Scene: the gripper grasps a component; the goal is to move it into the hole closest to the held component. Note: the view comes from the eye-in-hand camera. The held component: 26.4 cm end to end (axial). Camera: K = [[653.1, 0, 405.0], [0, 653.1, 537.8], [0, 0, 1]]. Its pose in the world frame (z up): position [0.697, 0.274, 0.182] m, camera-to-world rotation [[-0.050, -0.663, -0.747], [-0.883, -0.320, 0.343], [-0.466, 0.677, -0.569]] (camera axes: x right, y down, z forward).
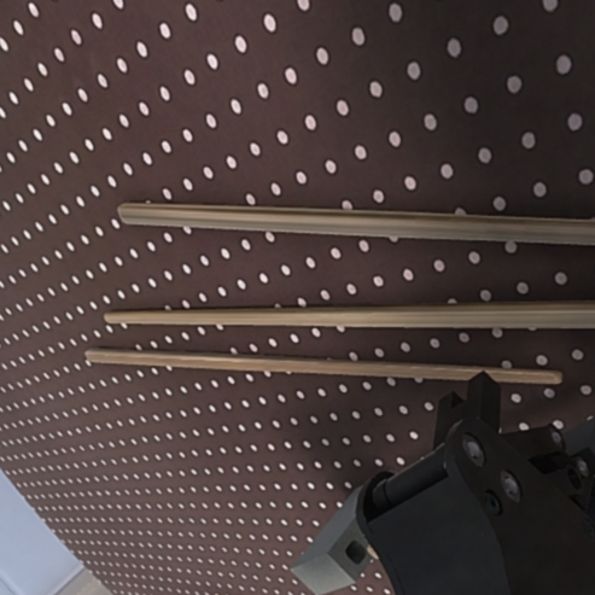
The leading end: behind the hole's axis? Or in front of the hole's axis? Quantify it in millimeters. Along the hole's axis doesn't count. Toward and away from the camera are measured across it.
in front, 2.0 mm
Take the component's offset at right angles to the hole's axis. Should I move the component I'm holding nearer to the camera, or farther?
I should move it farther.
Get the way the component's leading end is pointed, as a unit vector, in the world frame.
[-0.68, 0.73, 0.05]
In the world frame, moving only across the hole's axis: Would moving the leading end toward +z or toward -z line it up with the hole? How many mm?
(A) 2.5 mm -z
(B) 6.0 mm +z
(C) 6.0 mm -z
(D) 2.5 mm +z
A
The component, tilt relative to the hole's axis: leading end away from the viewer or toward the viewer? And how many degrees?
Can't tell exactly from this view: probably between 16° toward and 14° away. I'd look again from closer, or from another side.
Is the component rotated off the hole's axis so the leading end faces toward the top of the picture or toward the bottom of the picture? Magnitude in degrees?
Unclear from this view: probably between 11° up and 19° down. A closer look or another angle would help.
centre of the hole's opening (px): (356,552)
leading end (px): (373,549)
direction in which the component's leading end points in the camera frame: [-0.63, 0.25, 0.73]
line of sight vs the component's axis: 40°
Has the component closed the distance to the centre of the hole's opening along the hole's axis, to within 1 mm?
no
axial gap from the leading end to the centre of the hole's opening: 13.9 mm
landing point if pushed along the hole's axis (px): (353,557)
